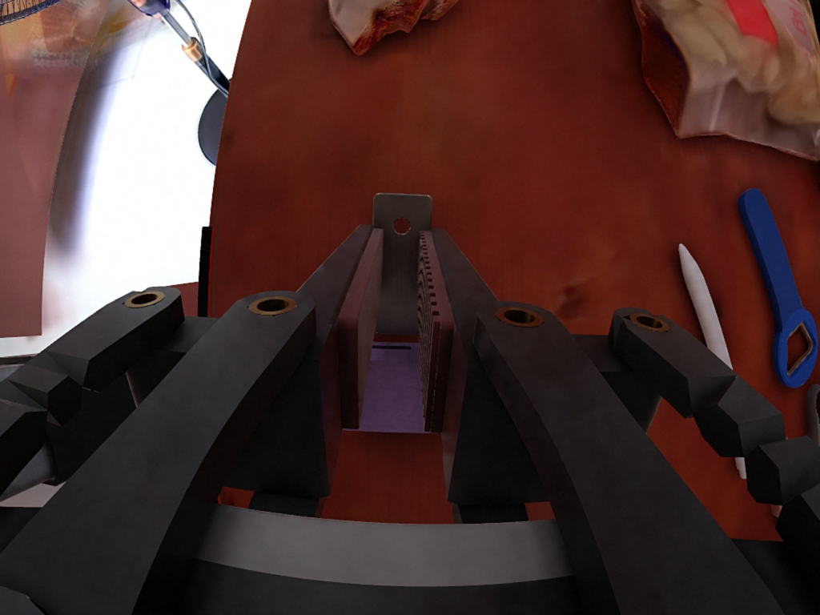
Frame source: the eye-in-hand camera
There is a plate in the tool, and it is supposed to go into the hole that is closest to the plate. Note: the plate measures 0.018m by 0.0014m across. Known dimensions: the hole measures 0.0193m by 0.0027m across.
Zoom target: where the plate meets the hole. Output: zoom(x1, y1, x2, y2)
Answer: zoom(250, 180, 470, 400)
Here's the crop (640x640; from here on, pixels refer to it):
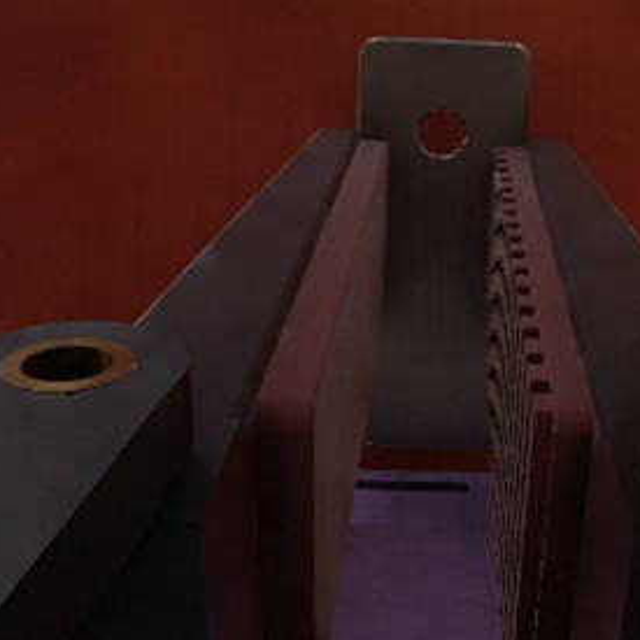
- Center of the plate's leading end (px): (429,447)
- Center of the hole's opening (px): (386,485)
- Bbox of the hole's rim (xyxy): [303, 478, 468, 492]
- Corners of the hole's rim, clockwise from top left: (306,478), (468,483), (468,492), (303,487)
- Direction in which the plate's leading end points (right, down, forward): [-0.05, 0.91, 0.42]
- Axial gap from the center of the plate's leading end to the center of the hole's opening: 0.38 cm
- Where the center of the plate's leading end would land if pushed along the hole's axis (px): (429,476)
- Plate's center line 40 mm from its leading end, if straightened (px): (437,107)

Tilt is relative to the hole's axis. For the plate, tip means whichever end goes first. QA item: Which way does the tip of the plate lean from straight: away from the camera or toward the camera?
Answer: The tip leans 6° away from the camera.

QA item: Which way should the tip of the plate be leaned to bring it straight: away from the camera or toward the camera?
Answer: The tip should be leaned 6° toward the camera.

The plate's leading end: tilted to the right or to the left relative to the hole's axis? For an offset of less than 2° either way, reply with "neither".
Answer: neither

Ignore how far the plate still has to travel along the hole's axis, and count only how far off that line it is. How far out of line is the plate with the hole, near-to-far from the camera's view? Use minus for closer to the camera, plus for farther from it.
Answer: +2.7 mm

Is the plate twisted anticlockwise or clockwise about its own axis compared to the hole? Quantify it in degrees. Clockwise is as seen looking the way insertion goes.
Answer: Clockwise, 1°

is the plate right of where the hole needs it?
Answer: yes
